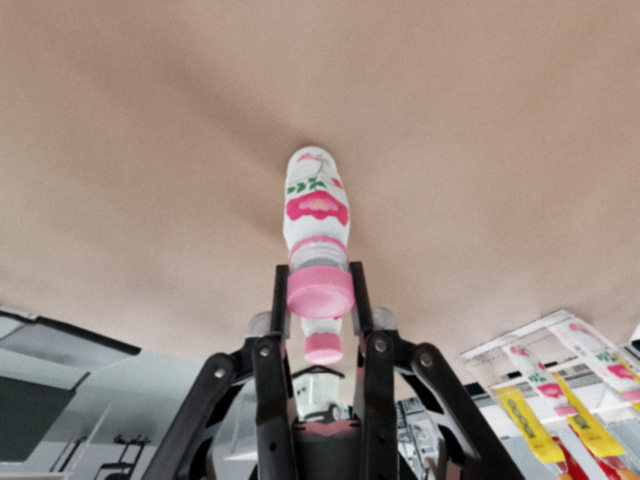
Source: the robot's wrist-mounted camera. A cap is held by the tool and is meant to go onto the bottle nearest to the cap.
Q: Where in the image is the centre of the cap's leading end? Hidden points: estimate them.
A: [319, 286]
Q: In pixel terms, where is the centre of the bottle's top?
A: [319, 275]
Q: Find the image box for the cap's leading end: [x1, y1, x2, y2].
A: [285, 265, 354, 302]
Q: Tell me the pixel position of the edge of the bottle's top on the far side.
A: [321, 292]
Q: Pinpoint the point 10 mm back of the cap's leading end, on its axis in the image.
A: [320, 301]
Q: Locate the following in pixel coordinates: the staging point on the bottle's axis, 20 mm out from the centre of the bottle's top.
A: [321, 302]
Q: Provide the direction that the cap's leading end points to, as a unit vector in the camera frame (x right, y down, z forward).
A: [-0.04, -0.70, 0.71]
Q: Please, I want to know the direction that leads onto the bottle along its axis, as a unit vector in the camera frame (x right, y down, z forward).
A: [-0.06, -0.62, 0.78]
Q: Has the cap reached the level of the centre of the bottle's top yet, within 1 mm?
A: No
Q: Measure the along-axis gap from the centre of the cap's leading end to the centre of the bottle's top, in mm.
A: 8.9 mm
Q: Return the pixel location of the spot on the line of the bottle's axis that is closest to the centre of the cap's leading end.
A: [320, 286]
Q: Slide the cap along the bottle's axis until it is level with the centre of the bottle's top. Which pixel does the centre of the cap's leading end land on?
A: [319, 275]
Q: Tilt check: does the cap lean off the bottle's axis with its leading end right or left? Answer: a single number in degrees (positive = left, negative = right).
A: -1
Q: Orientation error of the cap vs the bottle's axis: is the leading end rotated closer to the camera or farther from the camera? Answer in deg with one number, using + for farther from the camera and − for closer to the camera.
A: -6
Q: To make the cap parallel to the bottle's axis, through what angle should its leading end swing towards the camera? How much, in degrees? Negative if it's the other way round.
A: -6
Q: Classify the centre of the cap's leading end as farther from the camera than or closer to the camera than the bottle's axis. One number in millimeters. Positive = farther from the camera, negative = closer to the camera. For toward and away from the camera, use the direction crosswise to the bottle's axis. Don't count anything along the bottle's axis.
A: -0.4
